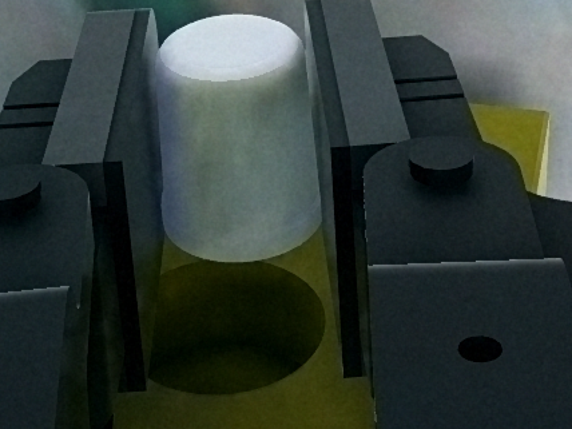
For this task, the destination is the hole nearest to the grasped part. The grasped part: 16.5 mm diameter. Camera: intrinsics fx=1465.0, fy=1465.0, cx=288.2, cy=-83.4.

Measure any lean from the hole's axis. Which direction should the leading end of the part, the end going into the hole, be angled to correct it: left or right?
left
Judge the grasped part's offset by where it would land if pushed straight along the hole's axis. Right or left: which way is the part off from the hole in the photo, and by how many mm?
Right, 3 mm
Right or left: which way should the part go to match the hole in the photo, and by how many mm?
Left, 3 mm
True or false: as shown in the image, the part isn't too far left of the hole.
True
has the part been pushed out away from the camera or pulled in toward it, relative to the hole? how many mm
pushed out away from the camera, 3 mm
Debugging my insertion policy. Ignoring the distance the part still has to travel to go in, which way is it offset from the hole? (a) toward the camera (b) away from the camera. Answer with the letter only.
b
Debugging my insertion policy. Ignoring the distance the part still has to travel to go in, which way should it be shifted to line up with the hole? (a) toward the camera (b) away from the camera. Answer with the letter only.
a
